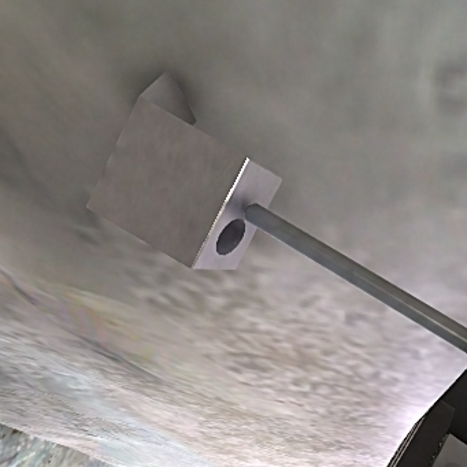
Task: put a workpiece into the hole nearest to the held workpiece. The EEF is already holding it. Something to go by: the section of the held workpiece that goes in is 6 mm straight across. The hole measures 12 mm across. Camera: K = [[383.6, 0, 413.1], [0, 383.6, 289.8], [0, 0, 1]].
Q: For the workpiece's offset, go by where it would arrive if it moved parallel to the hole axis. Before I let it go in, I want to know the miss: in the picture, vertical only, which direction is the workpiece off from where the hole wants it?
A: Up
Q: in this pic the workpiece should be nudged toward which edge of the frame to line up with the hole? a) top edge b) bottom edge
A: b
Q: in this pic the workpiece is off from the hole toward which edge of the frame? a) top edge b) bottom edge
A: a
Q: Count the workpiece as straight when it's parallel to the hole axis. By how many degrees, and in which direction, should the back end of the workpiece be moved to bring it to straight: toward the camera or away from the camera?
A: 5°, away from the camera
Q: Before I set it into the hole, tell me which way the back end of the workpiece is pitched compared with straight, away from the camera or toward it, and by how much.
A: Toward the camera by 5°
